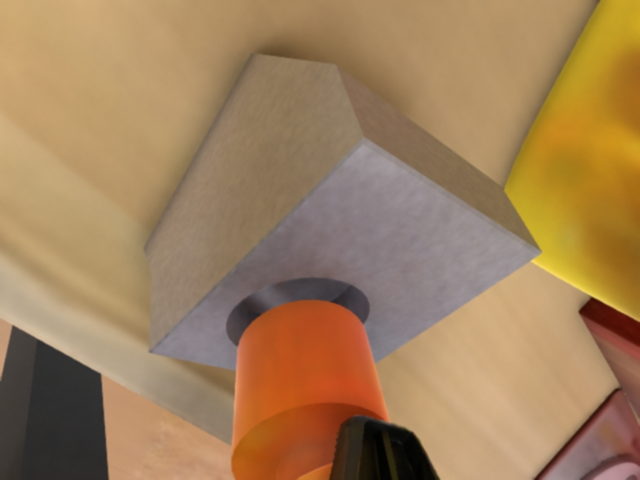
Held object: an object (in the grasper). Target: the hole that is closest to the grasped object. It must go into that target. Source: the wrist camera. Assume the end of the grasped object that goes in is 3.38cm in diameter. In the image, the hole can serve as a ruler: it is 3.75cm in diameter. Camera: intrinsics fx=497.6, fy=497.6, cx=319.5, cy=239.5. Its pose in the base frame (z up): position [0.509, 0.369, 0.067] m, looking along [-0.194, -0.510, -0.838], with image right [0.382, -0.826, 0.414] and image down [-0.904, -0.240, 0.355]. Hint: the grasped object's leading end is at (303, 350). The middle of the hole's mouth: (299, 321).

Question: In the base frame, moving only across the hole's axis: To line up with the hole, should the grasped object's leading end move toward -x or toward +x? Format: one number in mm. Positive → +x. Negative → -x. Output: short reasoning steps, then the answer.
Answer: Move to the right ≈ 0.4 mm, along [0.52, -0.80, 0.28]
Move further from the camera ≈ -2.1 mm, along [-0.71, -0.59, -0.38]
x: 0.4 × 0.52 + -2.1 × -0.71 = 1.7 mm
=> +1.7
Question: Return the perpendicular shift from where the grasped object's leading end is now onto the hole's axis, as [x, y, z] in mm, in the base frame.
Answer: [1.7, 1.0, 0.9]
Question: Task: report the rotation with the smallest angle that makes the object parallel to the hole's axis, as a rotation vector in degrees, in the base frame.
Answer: [8, -12, 5]
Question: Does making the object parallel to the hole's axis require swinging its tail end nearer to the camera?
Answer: no
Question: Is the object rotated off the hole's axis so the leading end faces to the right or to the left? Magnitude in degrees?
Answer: 0°
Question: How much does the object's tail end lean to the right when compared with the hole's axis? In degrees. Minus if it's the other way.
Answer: 0
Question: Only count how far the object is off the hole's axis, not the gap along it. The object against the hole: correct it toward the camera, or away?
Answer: toward the camera
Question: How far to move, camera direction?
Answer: 2.1 mm toward the camera.
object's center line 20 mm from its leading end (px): (314, 416)
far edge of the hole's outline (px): (305, 355)
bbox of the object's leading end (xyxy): [237, 299, 367, 394]
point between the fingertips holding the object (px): (305, 478)
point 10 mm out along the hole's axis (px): (305, 356)
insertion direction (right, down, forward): [-0.18, -0.74, 0.64]
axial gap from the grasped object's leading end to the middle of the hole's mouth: 7.2 mm
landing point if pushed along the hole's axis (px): (298, 326)
